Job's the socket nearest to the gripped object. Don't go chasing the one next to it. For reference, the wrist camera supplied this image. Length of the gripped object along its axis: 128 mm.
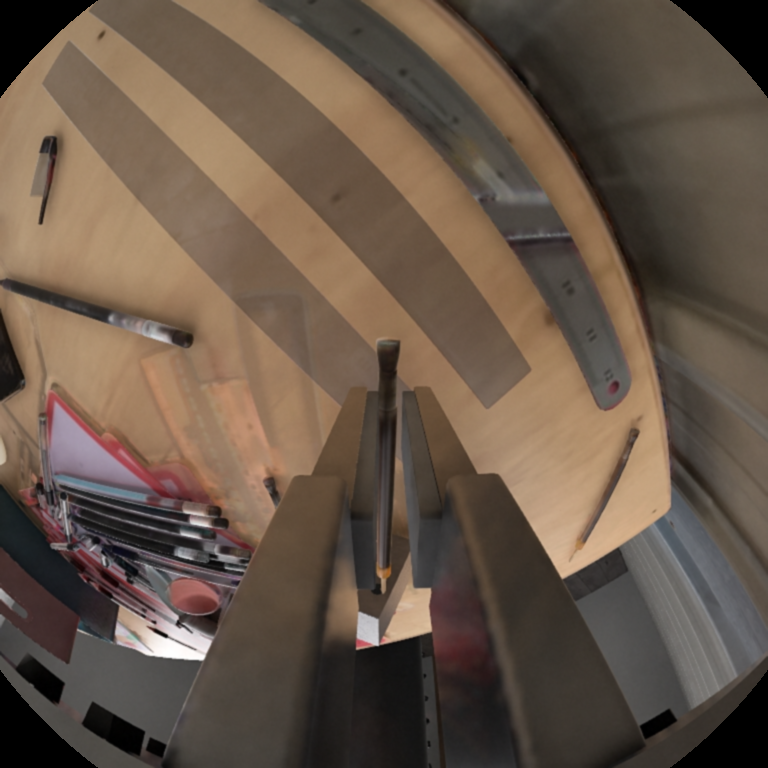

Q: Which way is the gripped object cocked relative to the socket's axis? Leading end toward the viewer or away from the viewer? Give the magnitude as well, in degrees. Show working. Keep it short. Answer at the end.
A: If it were straight, the gripped object would be seen about 26° from end-on
It's seen about 26° from end-on
Its rear end leans 26 - 26 = 0°
Answer: 0°
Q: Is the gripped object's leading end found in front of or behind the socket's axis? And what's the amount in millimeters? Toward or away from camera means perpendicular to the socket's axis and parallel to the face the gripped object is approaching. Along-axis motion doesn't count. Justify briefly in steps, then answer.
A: Leading end at (383, 592), socket at (377, 589)
Gap along the axis ≈ 1.7 mm
Pushed straight in, it lands at (383, 594)
Its miss has a component of 5.2 px toward the viewer
Scale that way ≈ 1.68 px/mm
Offset = 5.2 / 1.68 = 3.1 mm
Answer: in front, 3.1 mm
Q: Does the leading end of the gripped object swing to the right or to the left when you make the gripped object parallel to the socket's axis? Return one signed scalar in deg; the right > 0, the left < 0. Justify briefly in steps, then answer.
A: Leading end at (383, 592)
50 mm back along its center line: (384, 536)
If it were straight, that would be at (384, 536)
The difference has a component of 0.0 px to the right
At about 2.61 px/mm, that's 0.0 / 2.61 = 0.0 mm
Its rear end leans asin(0.0 / 50) = 0° that way
Answer: 0
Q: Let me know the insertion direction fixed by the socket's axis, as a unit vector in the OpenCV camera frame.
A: [-0.01, 0.89, 0.46]
